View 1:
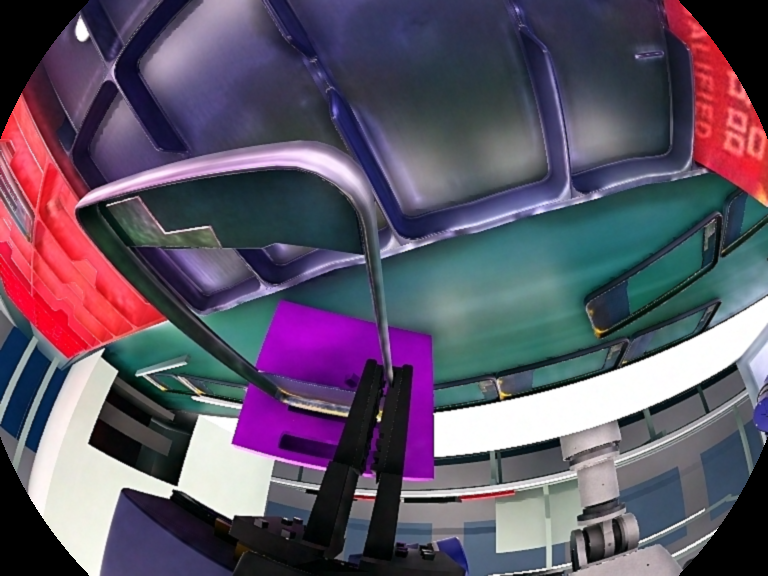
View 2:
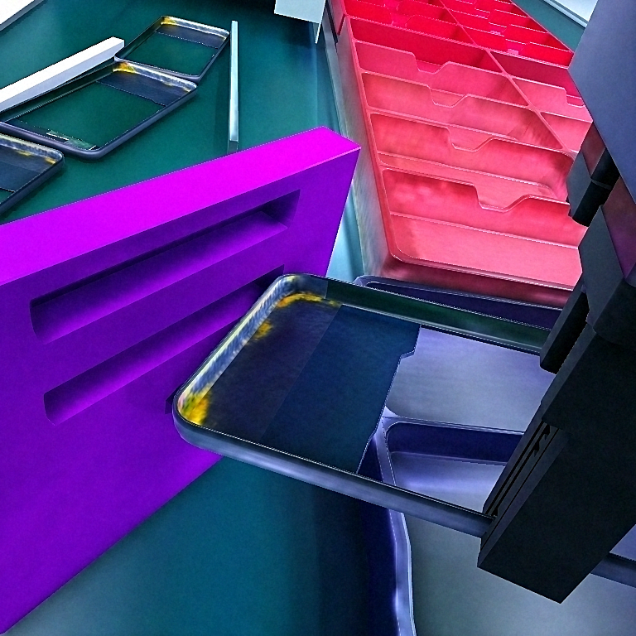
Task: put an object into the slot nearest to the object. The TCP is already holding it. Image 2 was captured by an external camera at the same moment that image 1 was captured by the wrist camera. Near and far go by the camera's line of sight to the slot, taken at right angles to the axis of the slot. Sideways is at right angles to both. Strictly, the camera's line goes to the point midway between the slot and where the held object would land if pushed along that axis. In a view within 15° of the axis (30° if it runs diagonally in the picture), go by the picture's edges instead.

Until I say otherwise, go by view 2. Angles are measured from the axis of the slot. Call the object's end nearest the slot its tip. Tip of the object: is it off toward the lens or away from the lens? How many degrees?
Toward the lens, 4°
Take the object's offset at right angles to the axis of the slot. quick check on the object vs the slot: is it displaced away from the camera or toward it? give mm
away from the camera, 4.0 mm
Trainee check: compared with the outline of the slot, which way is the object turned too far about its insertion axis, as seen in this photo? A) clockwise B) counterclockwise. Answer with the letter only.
A
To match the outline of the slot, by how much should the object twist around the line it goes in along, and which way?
Anticlockwise, 4°.
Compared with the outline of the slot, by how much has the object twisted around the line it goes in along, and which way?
Clockwise, 4°.
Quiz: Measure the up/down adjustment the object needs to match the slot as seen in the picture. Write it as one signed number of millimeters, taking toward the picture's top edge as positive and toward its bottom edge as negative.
-7.3 mm
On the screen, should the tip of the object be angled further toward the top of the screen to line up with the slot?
Yes
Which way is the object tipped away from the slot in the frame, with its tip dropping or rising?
dropping
